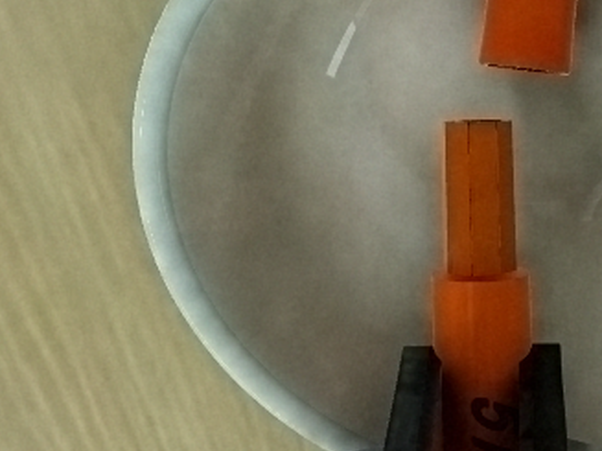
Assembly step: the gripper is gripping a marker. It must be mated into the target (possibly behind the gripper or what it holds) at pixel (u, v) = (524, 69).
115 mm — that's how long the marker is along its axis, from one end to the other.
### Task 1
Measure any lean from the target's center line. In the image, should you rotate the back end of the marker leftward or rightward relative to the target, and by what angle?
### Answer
Leftward, 8°
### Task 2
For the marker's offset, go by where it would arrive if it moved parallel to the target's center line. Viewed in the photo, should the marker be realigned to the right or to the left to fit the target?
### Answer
Right
